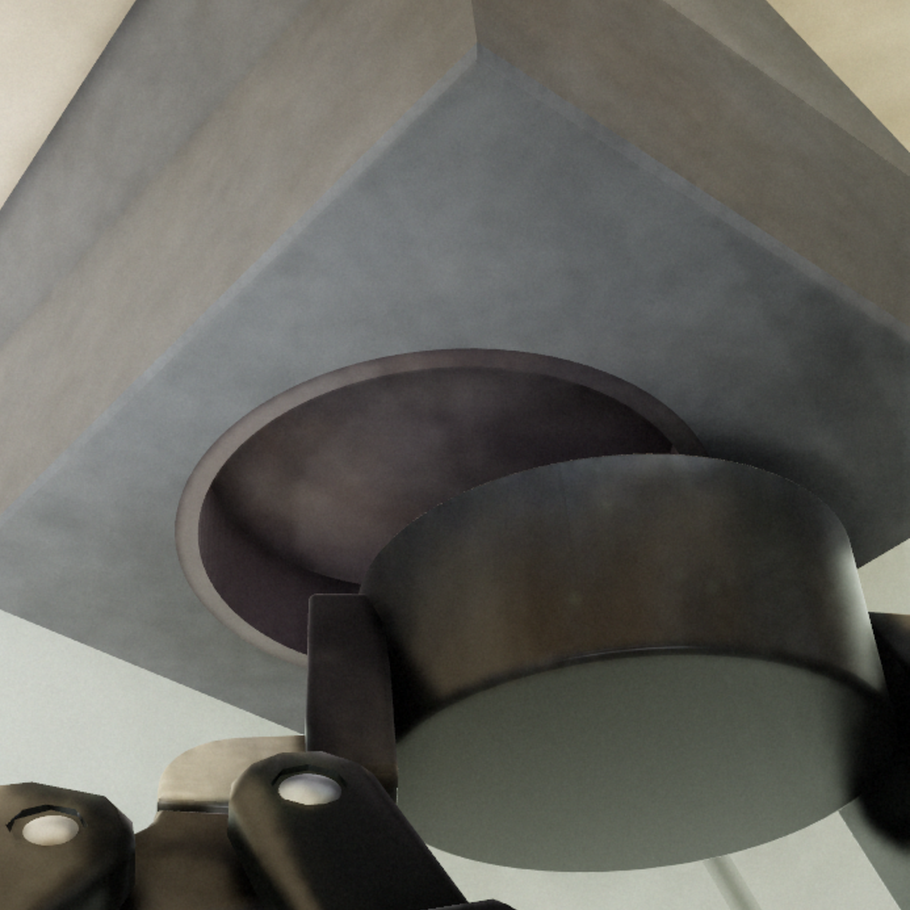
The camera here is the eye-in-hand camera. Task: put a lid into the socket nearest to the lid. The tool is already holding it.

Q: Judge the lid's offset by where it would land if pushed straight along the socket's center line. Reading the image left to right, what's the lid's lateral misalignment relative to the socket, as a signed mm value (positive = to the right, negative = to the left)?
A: +15.1 mm
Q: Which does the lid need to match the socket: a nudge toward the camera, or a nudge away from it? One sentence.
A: It needs a nudge toward the camera.
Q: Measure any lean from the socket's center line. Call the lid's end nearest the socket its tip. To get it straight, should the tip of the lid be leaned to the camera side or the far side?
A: Lean it 5.1° to the far side.
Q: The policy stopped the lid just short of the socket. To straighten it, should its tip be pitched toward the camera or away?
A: Its tip should be pitched away from the camera.
